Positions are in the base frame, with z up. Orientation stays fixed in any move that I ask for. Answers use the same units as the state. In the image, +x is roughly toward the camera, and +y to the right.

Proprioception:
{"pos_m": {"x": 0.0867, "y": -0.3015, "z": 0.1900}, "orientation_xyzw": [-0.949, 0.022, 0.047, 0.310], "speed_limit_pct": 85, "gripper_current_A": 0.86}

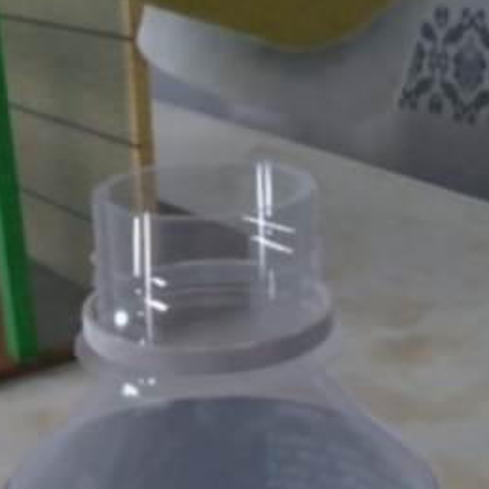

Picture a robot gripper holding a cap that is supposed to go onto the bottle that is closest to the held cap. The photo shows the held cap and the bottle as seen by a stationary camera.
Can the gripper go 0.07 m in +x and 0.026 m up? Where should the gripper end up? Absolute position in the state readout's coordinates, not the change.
{"x": 0.1567, "y": -0.3015, "z": 0.2160}
